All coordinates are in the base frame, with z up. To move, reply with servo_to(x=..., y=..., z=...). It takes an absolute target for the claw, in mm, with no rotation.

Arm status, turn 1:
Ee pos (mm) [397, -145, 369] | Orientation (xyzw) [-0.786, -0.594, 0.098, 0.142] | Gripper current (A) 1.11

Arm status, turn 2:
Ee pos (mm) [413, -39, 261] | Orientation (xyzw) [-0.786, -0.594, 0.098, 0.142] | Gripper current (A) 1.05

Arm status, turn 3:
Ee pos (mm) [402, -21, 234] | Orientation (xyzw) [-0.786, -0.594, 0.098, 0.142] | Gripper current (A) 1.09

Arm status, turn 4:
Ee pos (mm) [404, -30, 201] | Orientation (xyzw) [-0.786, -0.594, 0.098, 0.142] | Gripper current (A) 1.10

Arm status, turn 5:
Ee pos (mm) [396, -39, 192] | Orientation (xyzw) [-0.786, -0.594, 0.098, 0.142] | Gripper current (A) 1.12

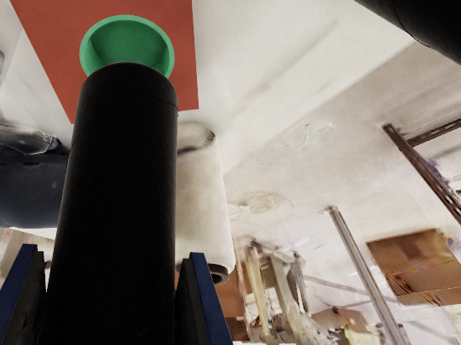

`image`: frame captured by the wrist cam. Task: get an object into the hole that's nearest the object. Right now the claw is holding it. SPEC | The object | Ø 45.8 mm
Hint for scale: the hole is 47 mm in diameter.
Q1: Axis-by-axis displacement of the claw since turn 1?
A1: [-1, 106, -177]
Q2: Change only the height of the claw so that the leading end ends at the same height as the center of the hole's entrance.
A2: servo_to(x=396, y=-39, z=161)
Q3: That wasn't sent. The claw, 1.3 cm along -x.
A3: servo_to(x=383, y=-39, z=192)
